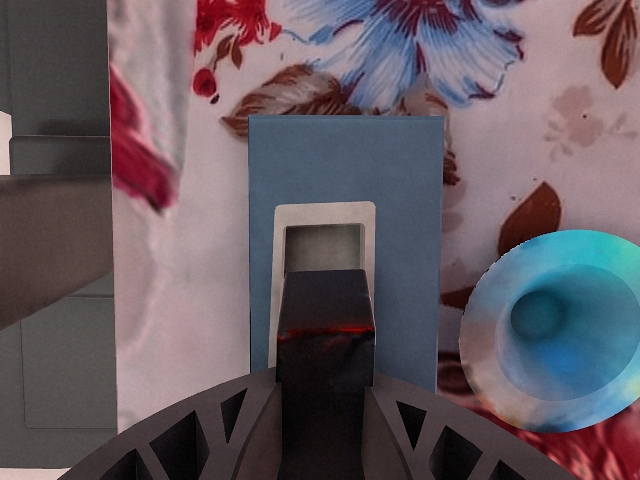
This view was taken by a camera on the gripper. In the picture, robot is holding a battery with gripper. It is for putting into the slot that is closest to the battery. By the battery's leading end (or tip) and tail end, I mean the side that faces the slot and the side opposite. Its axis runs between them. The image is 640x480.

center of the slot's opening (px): [319, 320]
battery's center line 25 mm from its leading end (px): [320, 431]
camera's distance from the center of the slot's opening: 14.3 cm
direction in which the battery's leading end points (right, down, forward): [0.00, -0.35, 0.93]
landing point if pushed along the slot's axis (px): [320, 345]
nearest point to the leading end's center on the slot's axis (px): [319, 330]

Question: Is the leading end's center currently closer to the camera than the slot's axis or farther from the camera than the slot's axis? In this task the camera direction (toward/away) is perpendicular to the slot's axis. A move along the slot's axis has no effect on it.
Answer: farther

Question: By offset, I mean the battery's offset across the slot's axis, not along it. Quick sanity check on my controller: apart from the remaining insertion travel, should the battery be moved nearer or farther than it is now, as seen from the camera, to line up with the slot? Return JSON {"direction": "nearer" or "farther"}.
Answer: {"direction": "nearer"}

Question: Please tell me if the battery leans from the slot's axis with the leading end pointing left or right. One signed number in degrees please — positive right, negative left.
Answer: 1

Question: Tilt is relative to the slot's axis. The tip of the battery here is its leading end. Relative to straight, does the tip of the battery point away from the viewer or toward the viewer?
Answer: toward

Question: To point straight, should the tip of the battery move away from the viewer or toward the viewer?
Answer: away
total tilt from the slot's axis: 14 deg
